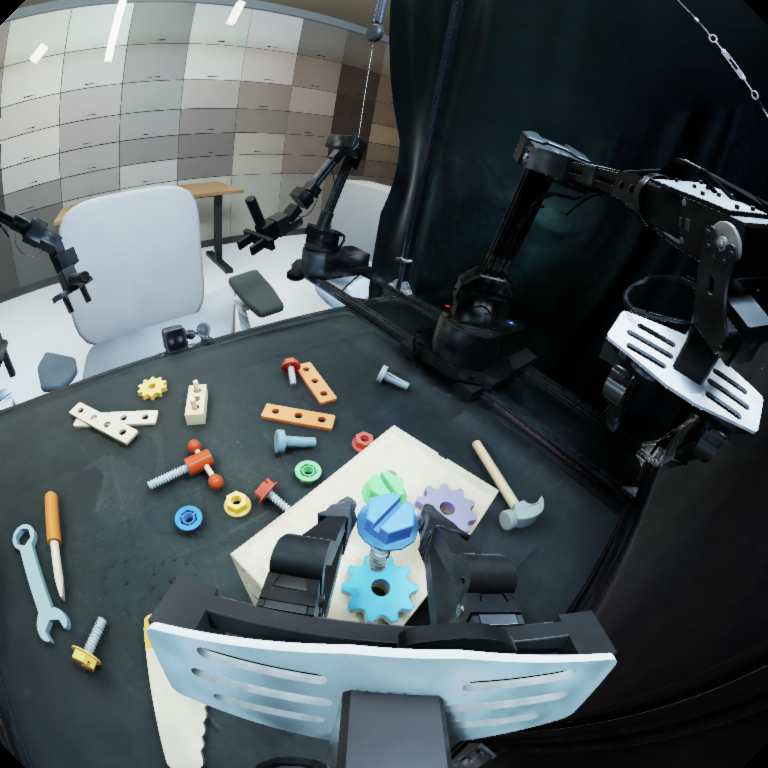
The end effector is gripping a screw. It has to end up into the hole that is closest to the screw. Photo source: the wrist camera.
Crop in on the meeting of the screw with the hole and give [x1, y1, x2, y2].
[320, 510, 430, 620]
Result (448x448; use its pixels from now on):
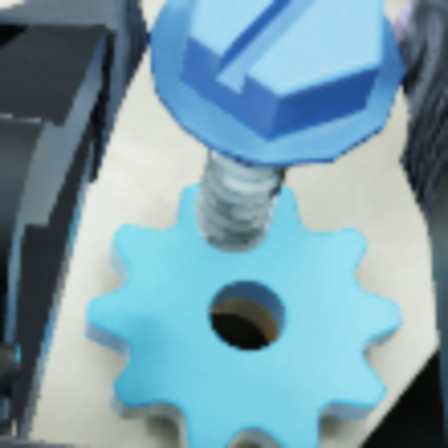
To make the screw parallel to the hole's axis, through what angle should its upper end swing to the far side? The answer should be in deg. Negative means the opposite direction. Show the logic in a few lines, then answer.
Leading end at [232, 225]
50 mm back along its center line: [282, 48]
If it were straight, that would be at [289, 70]
The difference has a component of 18.7 px to the far side
At about 6.44 px/mm, that's 18.7 / 6.44 = 2.9 mm
Its upper end leans asin(2.9 / 50) = 3° that way, so its leading end points to the near side
Answer: -3
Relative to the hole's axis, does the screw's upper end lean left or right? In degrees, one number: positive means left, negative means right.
2
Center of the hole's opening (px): [247, 315]
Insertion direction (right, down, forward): [-0.16, 0.79, 0.59]
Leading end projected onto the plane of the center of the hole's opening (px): [207, 291]
